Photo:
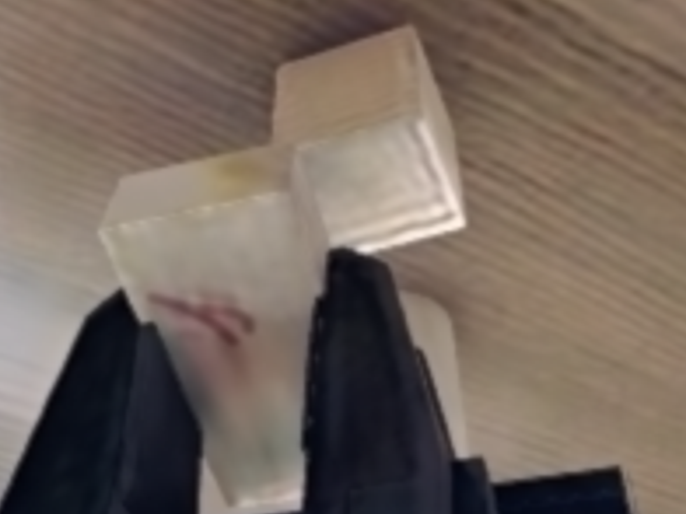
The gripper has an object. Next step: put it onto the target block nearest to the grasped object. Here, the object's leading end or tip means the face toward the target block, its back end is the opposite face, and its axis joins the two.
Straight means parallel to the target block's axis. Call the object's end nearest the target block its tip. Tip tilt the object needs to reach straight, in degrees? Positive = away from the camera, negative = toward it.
-8°

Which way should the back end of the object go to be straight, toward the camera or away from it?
Away from the camera, by 8°.

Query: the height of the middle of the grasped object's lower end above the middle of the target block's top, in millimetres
21.9

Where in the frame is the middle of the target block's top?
x=370, y=194

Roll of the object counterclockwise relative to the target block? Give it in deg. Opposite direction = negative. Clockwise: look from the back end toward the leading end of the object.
-5

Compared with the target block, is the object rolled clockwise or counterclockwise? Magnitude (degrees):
5° clockwise

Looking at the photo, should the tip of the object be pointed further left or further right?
It should be pointed further left.

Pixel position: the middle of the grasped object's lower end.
x=263, y=304

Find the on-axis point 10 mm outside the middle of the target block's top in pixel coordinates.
x=371, y=232

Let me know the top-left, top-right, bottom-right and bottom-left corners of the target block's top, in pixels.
x=266, y=157, x=421, y=112, x=469, y=228, x=325, y=265

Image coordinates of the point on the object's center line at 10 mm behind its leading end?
x=257, y=345

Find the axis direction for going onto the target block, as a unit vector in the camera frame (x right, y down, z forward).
[0.04, -0.59, 0.80]

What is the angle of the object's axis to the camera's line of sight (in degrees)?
40

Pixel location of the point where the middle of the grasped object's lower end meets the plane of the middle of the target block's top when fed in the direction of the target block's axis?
x=271, y=214

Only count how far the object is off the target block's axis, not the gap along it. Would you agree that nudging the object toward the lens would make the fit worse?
No

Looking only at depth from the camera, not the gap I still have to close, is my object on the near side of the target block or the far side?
It's on the far side.

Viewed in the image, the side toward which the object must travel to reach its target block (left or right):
Right

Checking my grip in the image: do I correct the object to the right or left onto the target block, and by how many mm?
Right, 17.9 mm

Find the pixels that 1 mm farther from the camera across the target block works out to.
4.1

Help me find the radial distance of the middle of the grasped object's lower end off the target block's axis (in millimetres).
18.8

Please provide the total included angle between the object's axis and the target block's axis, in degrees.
8
